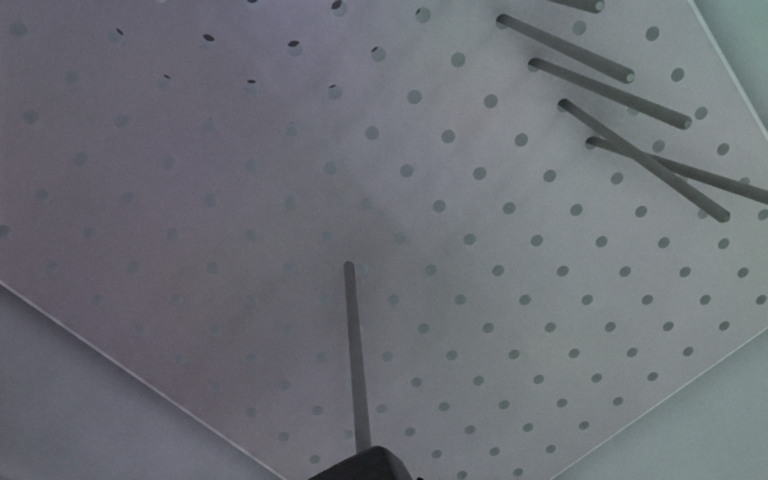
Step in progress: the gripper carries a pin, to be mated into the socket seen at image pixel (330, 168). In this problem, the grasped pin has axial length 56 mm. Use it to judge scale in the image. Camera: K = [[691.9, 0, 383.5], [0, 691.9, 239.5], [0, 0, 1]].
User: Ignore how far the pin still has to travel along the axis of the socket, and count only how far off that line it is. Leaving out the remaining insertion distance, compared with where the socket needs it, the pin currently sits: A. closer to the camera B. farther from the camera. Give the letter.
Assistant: B
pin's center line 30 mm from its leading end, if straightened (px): (378,380)
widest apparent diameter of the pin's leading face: 11 px
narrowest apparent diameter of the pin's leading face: 9 px
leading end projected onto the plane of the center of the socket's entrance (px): (335,211)
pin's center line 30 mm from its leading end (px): (358,383)
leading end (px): (348,264)

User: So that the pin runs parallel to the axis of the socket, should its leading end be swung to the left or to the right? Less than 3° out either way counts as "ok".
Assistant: left

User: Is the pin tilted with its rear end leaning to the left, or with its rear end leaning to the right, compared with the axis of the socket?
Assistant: left
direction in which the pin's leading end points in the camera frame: [-0.09, -0.45, 0.89]
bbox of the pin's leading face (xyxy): [343, 259, 353, 268]
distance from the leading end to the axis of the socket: 0.009 m
